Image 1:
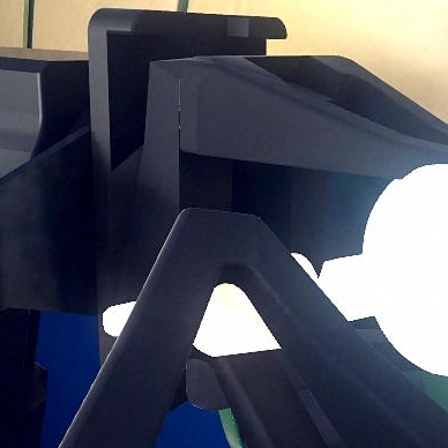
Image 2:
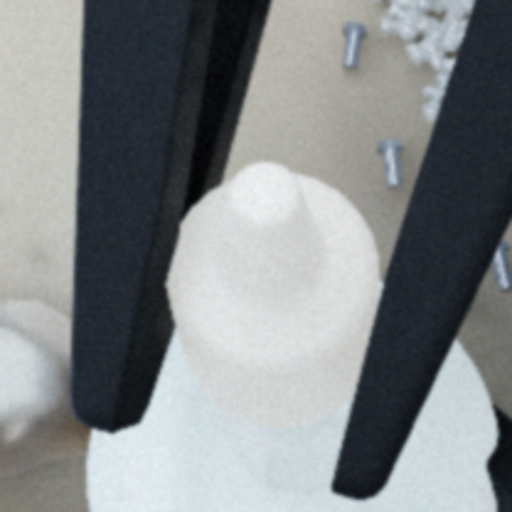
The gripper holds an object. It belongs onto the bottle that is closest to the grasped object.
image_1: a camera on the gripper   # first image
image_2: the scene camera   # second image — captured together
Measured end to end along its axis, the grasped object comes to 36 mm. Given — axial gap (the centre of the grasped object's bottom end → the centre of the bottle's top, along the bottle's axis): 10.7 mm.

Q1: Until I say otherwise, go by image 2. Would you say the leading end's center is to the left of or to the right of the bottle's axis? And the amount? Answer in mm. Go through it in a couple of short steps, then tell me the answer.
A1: Leading end at (280, 331), bottle at (296, 387)
Gap along the axis ≈ 10.7 mm
Pushed straight on, it lands at (281, 368)
Its miss has a component of 15.3 px to the left
Scale that way ≈ 10.66 px/mm
Offset = 15.3 / 10.66 = 1.4 mm
Answer: left, 1.4 mm
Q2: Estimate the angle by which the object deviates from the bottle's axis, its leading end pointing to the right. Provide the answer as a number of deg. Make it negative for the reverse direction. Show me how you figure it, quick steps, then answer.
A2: Leading end at (280, 331)
30 mm back along its center line: (277, 231)
If it were straight, that would be at (275, 190)
The difference has a component of 1.2 px to the right
At about 14.62 px/mm, that's 1.2 / 14.62 = 0.1 mm
Its rear end leans asin(0.1 / 30) = 0° that way
Answer: 0
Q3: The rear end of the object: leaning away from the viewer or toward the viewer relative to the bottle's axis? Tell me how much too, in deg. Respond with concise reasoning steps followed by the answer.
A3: If it were straight, the object would be seen about 19° from end-on
It's seen about 13° from end-on
Its rear end leans 19 - 13 = 6° toward the viewer, so its leading end points away from the viewer
Answer: toward, 6 degrees
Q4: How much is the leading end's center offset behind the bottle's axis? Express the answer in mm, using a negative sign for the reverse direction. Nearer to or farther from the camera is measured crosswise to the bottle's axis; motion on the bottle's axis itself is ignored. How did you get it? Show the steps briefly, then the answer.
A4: Image 2: leading end at (280, 331), bottle at (296, 387)
Image 1: leading end at (299, 299), bottle at (337, 291)
Let g be the gap along the axis, d the offset away from image 2's camera, and s the offset to the right in image 2
s ≈ -1.4 mm
In image 2 it looks 4.9 mm out along the axis: 0.29 g + 0.96 d + 0.02 s = 4.9
In image 1 it looks 7.2 mm out along the axis: 0.81 g - 0.45 d + 0.38 s = 7.2
Solving: g = 10.6 mm, d = 1.9 mm
Answer: 1.9
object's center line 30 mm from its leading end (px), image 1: (141, 318)
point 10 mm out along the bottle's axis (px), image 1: (294, 299)
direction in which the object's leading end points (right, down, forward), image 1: [0.84, -0.09, 0.53]
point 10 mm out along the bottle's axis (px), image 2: (296, 354)
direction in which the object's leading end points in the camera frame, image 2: [-0.08, 0.36, 0.93]
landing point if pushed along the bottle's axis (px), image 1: (344, 290)
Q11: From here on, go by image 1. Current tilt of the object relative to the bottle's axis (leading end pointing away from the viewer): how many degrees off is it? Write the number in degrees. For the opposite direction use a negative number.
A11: -4
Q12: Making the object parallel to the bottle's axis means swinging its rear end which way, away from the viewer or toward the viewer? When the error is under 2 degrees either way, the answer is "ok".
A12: toward
